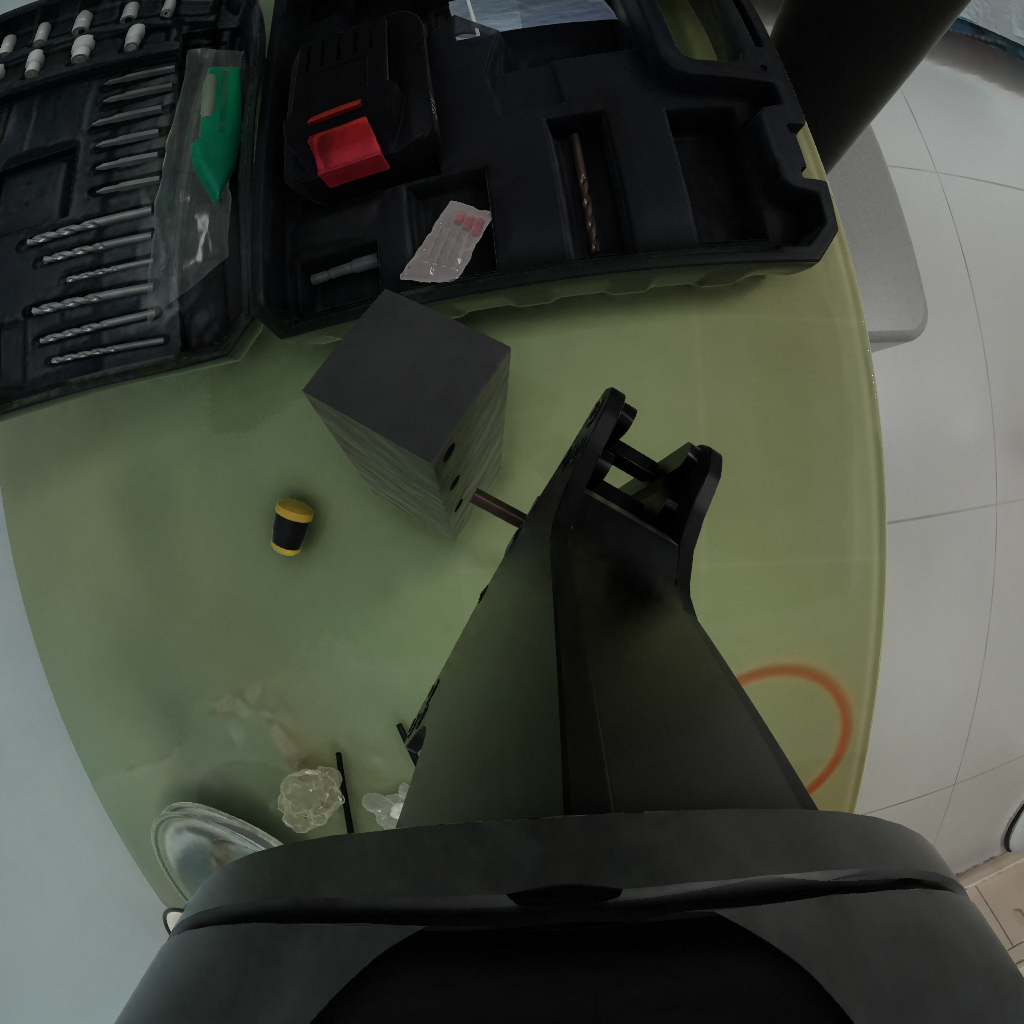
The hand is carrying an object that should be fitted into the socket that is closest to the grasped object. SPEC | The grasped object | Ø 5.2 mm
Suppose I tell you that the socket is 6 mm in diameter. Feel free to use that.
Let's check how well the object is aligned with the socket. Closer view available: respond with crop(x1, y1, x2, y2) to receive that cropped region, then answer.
crop(430, 430, 550, 550)
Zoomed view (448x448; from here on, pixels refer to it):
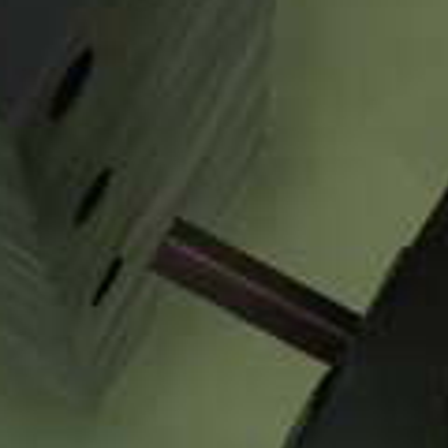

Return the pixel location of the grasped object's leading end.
(160, 241)

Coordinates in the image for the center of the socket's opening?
(92, 198)

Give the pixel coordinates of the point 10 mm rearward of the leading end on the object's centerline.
(263, 297)

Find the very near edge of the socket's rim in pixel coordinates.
(85, 194)

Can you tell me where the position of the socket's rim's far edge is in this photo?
(98, 202)

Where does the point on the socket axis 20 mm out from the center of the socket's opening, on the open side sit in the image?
(295, 314)

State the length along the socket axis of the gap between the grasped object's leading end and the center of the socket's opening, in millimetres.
7

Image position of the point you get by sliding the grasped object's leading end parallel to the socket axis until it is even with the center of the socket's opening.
(90, 201)

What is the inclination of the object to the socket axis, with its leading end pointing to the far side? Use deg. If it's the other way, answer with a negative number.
-15

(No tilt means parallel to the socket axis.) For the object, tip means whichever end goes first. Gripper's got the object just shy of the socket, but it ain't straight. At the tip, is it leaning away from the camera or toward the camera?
Toward
